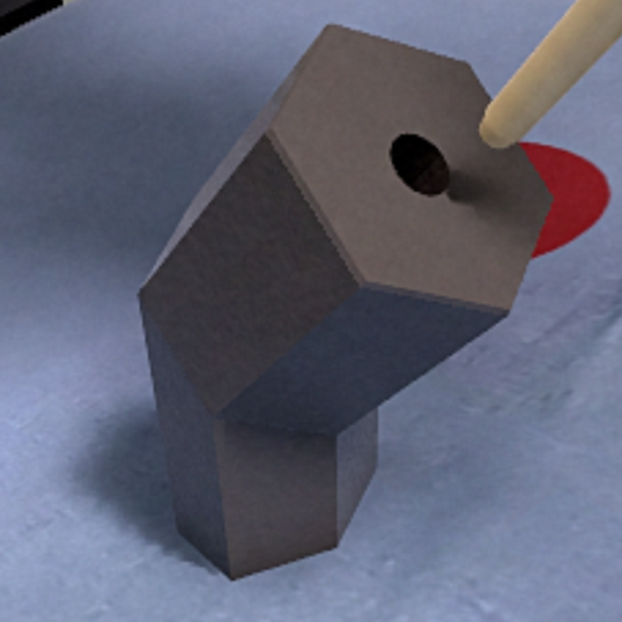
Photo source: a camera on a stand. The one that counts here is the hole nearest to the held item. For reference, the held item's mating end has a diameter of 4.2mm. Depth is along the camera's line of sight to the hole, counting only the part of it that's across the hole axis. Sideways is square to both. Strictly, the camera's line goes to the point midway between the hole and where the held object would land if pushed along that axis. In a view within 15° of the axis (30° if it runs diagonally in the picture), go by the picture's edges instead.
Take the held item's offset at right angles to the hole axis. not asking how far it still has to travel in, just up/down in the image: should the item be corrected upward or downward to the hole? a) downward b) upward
b

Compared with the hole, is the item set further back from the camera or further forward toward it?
Further back

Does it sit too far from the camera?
Yes.

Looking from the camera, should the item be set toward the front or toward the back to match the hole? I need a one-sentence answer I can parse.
It should be set toward the front.

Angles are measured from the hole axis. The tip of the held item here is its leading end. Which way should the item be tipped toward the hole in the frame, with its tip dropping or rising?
rising

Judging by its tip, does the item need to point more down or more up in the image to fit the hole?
up

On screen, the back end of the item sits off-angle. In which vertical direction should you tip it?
Down
